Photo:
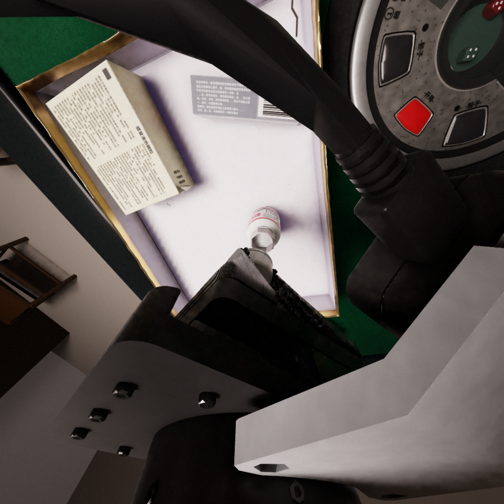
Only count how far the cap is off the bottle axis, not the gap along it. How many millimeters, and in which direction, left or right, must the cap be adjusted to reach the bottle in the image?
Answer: 5.0 mm, right

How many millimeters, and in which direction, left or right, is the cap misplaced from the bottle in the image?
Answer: 5.0 mm, left

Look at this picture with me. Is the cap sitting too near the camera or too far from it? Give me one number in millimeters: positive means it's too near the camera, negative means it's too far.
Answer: +1.9 mm
